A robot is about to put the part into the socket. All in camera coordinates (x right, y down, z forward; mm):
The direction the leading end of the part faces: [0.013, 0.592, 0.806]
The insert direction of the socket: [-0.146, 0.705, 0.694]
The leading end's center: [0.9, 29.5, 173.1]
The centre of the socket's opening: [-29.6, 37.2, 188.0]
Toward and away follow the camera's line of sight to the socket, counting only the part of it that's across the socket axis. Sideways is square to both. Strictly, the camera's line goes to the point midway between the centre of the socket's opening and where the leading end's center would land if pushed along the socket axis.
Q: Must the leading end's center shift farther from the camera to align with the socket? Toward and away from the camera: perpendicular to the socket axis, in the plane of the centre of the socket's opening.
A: Yes
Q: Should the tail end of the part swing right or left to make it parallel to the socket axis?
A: Right
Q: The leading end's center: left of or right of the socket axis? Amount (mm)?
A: Right, 28.1 mm
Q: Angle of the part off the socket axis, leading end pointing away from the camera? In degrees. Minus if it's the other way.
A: 10
